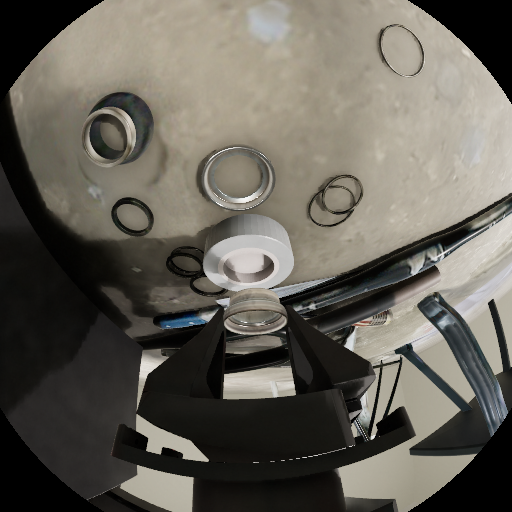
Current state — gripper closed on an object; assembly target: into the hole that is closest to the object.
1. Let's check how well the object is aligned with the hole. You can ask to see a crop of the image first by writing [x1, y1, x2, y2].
[170, 220, 310, 360]
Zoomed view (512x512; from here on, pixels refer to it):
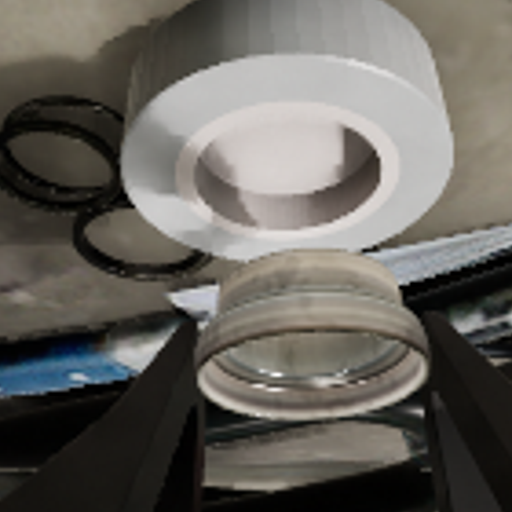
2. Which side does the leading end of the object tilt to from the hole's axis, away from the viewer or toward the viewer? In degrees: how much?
1 deg away
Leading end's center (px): (308, 295)
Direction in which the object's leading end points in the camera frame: [-0.05, -0.75, 0.66]
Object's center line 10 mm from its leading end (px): (311, 343)
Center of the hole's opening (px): (288, 178)
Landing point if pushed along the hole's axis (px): (299, 163)
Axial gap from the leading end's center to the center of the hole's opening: 31.5 mm
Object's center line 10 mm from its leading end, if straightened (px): (311, 343)
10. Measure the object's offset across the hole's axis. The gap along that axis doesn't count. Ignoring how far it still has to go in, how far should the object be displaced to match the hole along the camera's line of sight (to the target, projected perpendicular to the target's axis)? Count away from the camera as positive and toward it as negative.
+5.0 mm
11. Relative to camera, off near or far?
Near
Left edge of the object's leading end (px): (217, 299)
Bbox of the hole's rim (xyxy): [193, 115, 381, 230]
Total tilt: 1 deg
